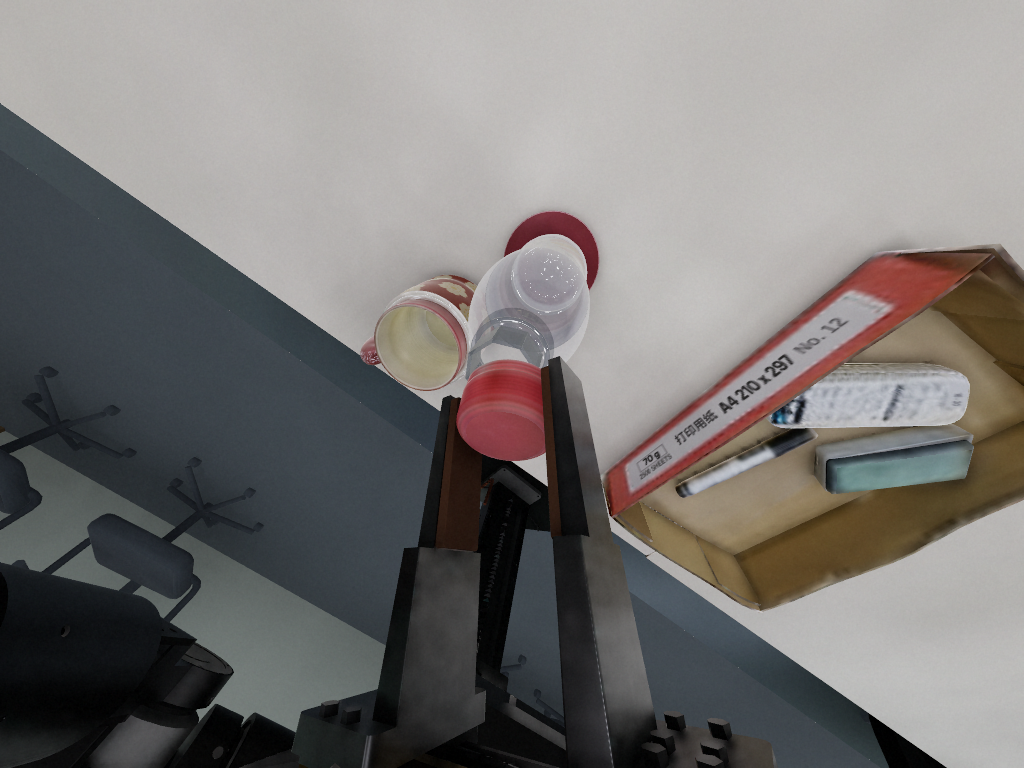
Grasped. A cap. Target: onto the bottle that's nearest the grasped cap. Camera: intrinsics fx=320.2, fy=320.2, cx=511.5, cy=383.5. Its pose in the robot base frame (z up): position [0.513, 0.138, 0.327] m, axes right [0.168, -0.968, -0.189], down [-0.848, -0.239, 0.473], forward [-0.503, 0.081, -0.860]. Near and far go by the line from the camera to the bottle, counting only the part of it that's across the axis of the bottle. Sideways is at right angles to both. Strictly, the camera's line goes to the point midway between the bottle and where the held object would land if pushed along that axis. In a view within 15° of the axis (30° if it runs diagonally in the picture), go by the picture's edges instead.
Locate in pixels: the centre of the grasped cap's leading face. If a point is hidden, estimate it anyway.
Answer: (512, 393)
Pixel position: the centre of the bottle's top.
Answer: (500, 374)
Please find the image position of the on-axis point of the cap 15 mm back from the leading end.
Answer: (506, 429)
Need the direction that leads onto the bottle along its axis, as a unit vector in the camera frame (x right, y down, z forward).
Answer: [0.19, -0.47, 0.86]
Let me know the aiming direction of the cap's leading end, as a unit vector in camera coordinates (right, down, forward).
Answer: [0.13, -0.71, 0.70]
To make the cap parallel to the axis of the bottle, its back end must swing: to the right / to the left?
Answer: left
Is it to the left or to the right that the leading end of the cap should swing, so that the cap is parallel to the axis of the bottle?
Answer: right
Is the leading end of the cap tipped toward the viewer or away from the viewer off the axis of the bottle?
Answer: toward
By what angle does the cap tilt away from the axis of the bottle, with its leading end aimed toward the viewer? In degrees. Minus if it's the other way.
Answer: 14
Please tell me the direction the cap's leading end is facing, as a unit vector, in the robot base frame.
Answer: [0.27, 0.10, -0.96]
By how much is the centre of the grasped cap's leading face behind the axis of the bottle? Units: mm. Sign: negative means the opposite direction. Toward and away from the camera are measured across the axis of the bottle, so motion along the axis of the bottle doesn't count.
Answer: 1.8
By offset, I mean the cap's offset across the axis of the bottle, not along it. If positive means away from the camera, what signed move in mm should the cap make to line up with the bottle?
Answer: -1.8 mm
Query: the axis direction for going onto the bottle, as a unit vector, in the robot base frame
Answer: [0.00, 0.00, -1.00]
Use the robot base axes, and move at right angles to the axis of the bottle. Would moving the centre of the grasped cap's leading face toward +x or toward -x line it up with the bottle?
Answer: +x
